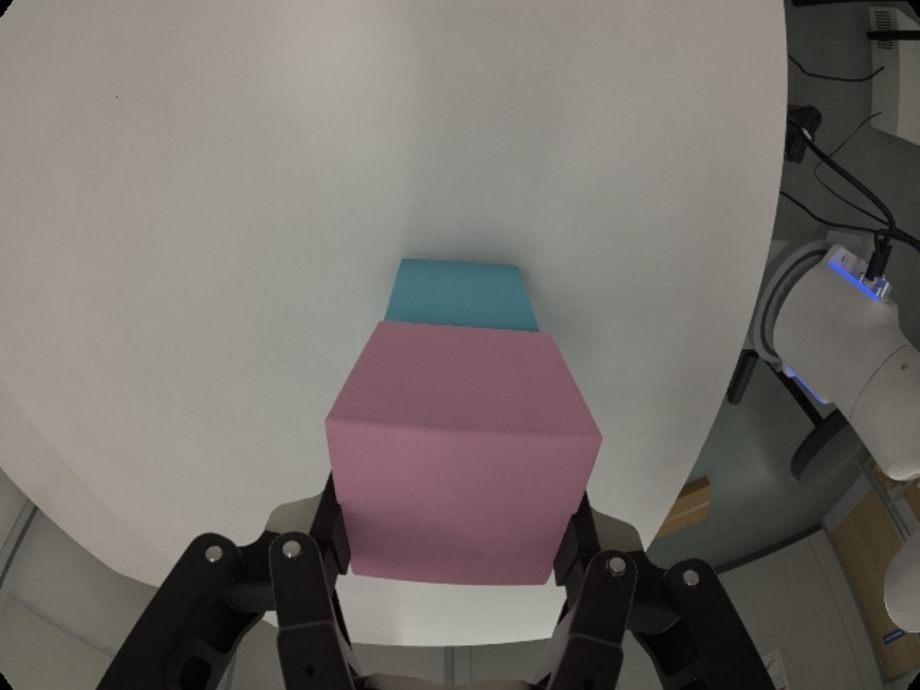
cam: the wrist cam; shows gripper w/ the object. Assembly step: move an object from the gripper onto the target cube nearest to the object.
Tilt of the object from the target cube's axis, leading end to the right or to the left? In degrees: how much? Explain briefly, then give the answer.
Leading end at [459, 400]
50 mm back along its center line: [456, 497]
If it were straight, that would be at [461, 517]
The difference has a component of 3.7 px to the left
At about 3.57 px/mm, that's 3.7 / 3.57 = 1.0 mm
Its rear end leans asin(1.0 / 50) = 1° that way, so its leading end points to the right
Final answer: 1° right
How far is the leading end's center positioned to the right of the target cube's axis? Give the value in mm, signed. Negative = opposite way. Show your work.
Leading end at [459, 400], target cube at [456, 385]
Gap along the axis ≈ 15.6 mm
Pushed straight on, it lands at [458, 373]
Its miss has a component of 2.0 px to the right
Scale that way ≈ 2.42 px/mm
Offset = 2.0 / 2.42 = 0.8 mm
Final answer: 0.8
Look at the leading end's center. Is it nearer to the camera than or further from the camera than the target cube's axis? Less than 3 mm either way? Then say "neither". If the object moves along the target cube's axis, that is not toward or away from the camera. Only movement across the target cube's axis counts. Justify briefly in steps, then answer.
Leading end at [459, 400], target cube at [456, 385]
Gap along the axis ≈ 15.6 mm
Pushed straight on, it lands at [458, 373]
Its miss has a component of 11.7 px nearer to the camera
Scale that way ≈ 1.83 px/mm
Offset = 11.7 / 1.83 = 6.4 mm
Final answer: Nearer
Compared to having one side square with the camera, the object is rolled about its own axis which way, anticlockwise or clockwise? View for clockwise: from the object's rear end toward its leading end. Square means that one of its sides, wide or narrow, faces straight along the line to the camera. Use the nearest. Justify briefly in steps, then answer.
Across its leading end, its midline runs from [379, 394] to [537, 404]
Square to the camera, that would run from [379, 397] to [538, 401]
So it's rolled about 3° clockwise
Final answer: Clockwise
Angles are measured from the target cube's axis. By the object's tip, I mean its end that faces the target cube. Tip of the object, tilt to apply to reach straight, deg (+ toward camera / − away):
12°
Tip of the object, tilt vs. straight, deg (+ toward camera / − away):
-12°
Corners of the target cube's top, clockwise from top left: [381, 320], [541, 329], [515, 434], [388, 429]
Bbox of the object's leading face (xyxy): [378, 319, 551, 464]
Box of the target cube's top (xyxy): [381, 320, 541, 434]
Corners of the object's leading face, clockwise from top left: [378, 319], [551, 331], [525, 464], [382, 455]
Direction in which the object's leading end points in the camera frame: [0.01, -0.41, 0.91]
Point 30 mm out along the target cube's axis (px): [457, 440]
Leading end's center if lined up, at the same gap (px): [457, 412]
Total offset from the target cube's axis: 6.4 mm
